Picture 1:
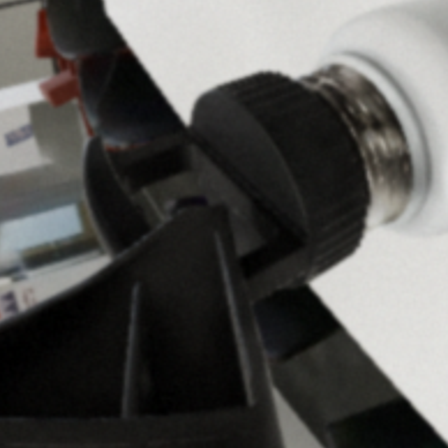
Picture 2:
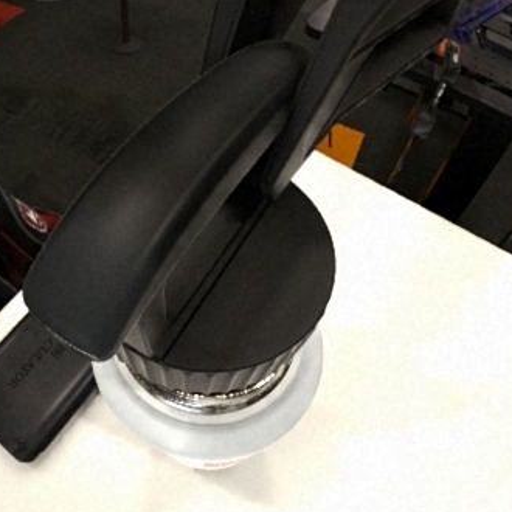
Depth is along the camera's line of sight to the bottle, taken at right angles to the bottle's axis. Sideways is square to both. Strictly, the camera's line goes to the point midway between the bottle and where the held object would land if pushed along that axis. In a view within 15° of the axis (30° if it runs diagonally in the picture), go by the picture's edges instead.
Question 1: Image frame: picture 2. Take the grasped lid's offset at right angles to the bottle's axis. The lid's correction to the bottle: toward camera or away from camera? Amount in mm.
Toward camera, 4.4 mm.
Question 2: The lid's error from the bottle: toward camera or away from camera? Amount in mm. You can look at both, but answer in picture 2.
Away from camera, 4.4 mm.
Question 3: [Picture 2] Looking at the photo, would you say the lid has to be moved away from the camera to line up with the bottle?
No
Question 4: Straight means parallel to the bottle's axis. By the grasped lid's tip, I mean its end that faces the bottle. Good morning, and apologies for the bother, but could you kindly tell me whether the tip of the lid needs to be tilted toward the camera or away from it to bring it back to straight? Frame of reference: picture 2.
Away
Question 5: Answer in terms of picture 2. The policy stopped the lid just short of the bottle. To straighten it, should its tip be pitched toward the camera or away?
Its tip should be pitched away from the camera.
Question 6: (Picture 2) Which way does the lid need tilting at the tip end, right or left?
Right
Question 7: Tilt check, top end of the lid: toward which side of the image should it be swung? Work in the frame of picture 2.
Left
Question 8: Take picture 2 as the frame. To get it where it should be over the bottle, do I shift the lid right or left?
right
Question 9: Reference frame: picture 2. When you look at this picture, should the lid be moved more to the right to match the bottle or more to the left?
right
